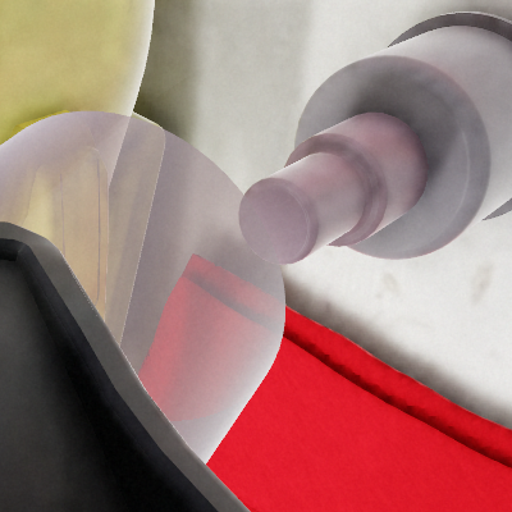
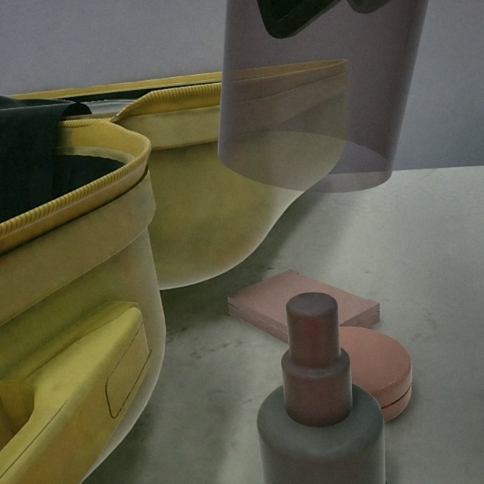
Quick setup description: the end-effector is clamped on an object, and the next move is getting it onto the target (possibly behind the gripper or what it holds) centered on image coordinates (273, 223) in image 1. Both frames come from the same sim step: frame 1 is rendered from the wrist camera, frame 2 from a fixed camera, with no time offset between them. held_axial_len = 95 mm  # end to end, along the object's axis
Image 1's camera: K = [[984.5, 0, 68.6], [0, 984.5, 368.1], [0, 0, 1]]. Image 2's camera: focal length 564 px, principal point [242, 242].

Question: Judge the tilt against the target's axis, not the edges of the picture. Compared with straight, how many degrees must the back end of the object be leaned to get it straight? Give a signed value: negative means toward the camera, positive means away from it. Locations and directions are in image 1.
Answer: +5°
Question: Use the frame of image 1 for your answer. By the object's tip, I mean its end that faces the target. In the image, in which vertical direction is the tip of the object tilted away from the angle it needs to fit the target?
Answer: Up
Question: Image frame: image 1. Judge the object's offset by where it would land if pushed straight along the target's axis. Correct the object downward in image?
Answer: Yes
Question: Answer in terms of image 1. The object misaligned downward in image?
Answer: No
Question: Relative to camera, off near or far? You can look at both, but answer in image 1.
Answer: Near
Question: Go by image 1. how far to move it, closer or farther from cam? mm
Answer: farther, 3.7 mm
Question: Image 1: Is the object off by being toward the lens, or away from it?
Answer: Toward the lens, 3.7 mm.
